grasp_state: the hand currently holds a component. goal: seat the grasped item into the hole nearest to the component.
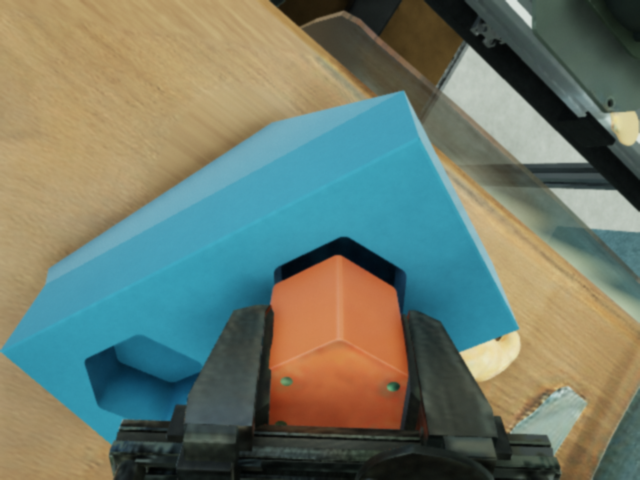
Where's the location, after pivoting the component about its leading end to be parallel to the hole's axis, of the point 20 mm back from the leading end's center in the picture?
(335,359)
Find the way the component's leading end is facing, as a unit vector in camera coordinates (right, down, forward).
[0.02, -0.50, 0.87]
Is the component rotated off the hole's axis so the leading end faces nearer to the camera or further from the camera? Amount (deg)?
3° further
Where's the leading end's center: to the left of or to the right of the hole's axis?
left
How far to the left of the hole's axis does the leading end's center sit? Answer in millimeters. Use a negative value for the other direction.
+1.9
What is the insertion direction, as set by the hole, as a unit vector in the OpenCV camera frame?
[0.01, -0.54, 0.84]
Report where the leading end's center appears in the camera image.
(335,314)
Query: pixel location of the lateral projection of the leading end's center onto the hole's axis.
(340,304)
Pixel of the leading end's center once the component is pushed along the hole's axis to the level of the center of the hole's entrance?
(335,310)
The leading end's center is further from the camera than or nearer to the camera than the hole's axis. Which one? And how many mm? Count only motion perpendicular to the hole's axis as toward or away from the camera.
4.2 mm further
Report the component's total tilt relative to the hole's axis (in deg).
3
